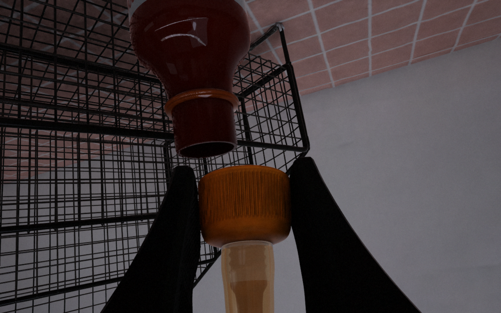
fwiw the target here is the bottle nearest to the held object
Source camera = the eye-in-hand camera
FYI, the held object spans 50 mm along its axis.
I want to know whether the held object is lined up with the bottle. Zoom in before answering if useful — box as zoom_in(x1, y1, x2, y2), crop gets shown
zoom_in(40, 23, 330, 313)
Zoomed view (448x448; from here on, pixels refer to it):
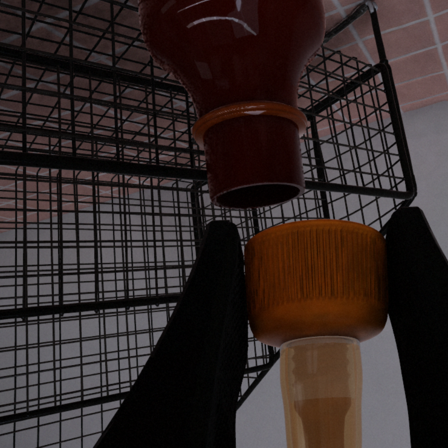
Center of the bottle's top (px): [258, 196]
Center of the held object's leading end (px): [315, 247]
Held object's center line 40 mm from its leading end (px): [326, 438]
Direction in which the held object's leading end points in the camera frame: [-0.06, -0.90, 0.44]
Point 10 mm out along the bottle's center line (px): [263, 234]
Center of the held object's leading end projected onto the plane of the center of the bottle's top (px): [305, 179]
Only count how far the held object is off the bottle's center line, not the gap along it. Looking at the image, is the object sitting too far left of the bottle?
No
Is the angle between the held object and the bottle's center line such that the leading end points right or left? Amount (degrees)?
Right, 5.7 deg
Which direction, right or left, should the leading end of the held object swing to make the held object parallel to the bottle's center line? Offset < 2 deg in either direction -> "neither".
Left
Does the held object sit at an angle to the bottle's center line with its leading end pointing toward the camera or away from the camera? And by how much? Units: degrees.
Away, 12.7 deg
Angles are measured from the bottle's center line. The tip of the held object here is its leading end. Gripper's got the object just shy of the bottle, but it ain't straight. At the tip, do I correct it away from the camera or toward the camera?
Toward
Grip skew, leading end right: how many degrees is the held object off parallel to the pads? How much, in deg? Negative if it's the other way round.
-0.4
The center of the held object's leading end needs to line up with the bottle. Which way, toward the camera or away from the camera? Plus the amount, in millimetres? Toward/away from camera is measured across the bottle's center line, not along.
Away, 10.4 mm
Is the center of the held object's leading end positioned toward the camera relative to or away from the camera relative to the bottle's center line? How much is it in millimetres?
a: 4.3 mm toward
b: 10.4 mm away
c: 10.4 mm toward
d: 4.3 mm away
c
